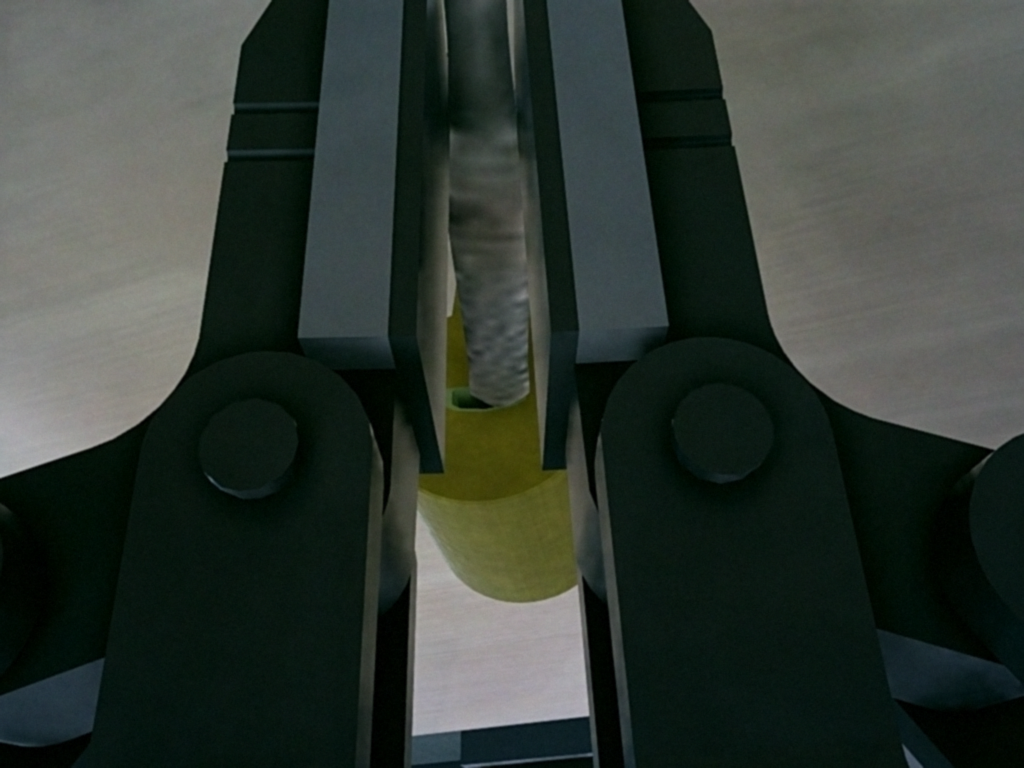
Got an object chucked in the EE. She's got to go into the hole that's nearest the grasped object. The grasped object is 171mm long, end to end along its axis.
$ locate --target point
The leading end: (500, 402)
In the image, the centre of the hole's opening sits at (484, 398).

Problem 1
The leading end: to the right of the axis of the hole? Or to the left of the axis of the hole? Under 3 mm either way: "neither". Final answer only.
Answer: neither

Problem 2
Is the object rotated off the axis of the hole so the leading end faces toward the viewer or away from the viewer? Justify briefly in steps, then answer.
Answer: If it were straight, the object would be seen about 32° from end-on
It's seen about 20° from end-on
Its rear end leans 32 - 20 = 12° toward the viewer, so its leading end points away from the viewer
So: away

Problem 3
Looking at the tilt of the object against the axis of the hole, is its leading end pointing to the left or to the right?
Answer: left

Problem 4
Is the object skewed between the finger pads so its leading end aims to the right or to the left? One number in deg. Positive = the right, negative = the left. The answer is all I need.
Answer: 0

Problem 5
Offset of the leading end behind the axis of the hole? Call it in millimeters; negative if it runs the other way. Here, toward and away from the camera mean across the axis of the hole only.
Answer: -3.1

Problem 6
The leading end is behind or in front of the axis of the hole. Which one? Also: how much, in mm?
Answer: 3.1 mm in front
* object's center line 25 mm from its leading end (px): (497, 342)
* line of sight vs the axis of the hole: 33°
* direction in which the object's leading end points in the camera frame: [0.01, 0.36, 0.93]
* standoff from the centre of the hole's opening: 2.3 mm
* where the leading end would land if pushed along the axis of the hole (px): (502, 408)
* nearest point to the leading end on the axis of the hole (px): (482, 391)
